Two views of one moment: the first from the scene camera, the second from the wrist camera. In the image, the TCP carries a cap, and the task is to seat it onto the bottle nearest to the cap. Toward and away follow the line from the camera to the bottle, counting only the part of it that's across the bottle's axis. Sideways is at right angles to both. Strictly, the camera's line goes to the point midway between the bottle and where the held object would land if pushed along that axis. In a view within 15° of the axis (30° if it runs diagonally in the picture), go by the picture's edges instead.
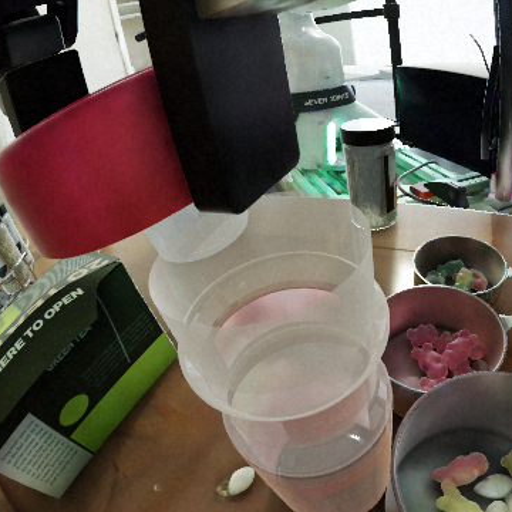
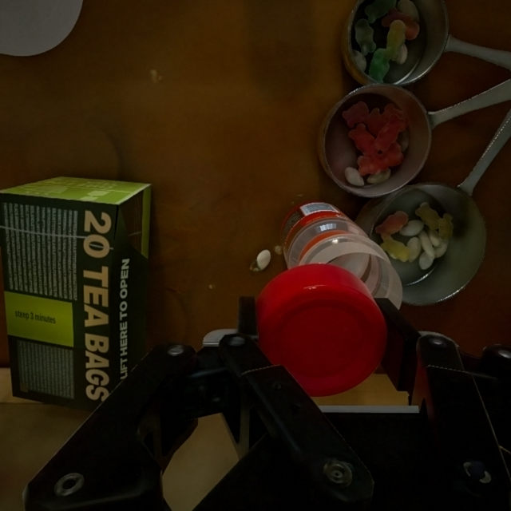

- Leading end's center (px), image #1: (142, 174)
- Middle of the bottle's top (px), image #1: (275, 309)
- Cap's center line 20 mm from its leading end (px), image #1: (106, 87)
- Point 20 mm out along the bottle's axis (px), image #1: (252, 235)
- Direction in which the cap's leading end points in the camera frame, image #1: [0.16, 0.71, 0.69]
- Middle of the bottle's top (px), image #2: (345, 283)
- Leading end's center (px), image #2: (313, 319)
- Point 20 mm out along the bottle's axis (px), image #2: (355, 299)
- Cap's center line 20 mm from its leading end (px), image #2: (321, 346)
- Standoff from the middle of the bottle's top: 35 mm
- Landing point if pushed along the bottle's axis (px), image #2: (302, 288)
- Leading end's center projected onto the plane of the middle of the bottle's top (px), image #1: (197, 302)
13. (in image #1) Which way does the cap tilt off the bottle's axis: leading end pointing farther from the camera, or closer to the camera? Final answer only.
Farther
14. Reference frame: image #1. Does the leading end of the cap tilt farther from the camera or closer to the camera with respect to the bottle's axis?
Farther
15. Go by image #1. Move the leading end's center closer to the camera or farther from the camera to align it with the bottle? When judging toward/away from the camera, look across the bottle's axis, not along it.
Closer
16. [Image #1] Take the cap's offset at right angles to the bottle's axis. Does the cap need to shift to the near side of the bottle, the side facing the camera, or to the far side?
near
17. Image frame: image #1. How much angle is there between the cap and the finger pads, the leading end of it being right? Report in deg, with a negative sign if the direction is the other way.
0
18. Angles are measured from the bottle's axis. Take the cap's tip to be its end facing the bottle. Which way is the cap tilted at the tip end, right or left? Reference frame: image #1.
Right
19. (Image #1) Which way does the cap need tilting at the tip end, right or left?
Left
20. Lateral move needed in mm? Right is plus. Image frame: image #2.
21 mm
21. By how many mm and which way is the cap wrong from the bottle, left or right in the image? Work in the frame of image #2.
21 mm left
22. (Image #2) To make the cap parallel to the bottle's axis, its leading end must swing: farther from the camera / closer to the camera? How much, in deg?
Farther, 4°
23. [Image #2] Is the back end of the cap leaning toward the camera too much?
No
